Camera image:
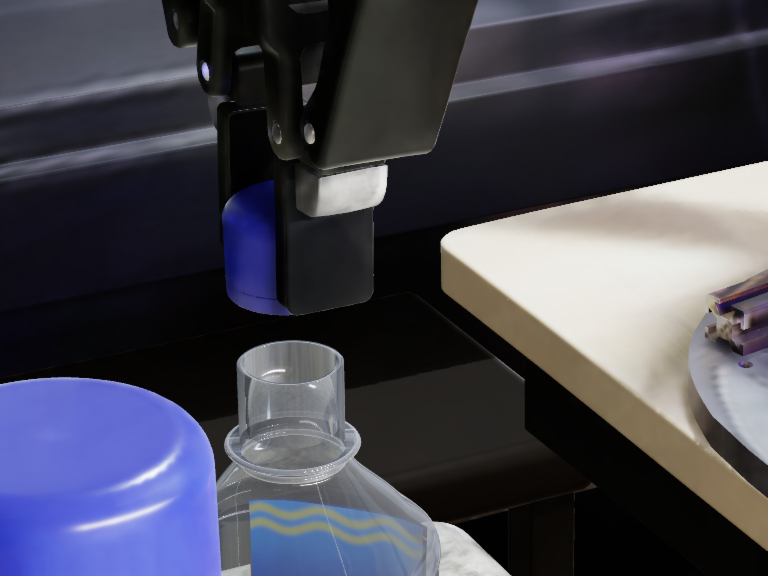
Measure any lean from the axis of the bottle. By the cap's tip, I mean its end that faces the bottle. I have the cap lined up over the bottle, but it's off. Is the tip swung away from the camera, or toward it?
Away from the camera.
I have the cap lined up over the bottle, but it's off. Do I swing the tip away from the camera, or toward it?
Toward the camera.
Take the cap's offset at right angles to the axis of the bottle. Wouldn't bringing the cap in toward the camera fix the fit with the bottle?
Yes
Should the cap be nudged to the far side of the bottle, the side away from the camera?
No
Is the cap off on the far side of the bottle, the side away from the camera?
Yes
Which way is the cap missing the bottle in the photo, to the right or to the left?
It's missing it to the right.
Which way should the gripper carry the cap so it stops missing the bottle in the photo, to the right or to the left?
It should carry it to the left.
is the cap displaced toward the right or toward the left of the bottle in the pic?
toward the right
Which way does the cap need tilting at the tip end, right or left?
Left
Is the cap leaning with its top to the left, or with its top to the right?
Top to the left
